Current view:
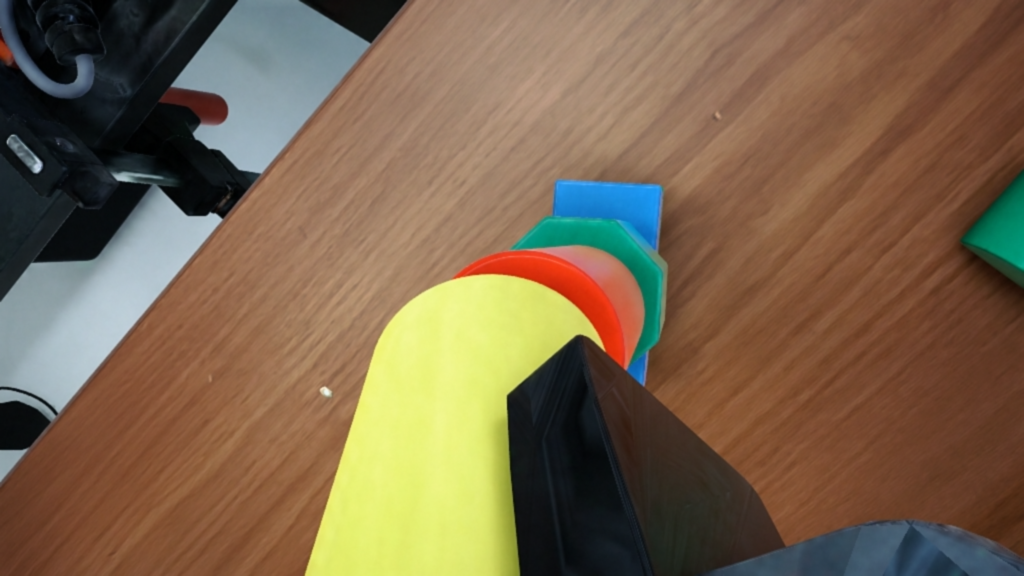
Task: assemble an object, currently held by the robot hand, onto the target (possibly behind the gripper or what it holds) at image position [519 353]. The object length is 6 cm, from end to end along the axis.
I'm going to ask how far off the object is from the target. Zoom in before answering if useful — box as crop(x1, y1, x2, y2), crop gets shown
crop(330, 106, 800, 576)
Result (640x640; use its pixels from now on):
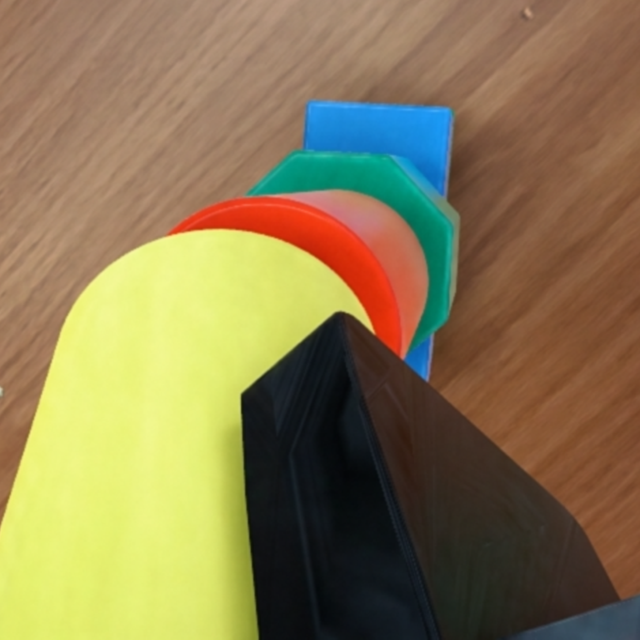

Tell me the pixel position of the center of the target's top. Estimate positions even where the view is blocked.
(258, 337)

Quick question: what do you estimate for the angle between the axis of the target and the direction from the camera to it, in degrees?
15°

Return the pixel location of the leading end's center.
(218, 376)

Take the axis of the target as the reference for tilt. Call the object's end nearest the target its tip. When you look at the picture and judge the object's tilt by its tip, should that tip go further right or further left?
The tip should go further right.

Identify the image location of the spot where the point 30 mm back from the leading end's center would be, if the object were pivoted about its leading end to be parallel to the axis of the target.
(103, 466)

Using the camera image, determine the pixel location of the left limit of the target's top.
(123, 332)

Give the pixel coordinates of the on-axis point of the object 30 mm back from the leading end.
(222, 605)

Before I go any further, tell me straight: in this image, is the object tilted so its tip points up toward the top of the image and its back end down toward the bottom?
Yes

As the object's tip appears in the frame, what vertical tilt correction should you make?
Tip tilted down

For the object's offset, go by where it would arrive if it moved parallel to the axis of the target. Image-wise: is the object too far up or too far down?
Too far down

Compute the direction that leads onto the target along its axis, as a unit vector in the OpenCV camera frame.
[0.22, -0.06, 0.97]

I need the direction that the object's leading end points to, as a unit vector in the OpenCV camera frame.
[-0.04, -0.38, 0.93]
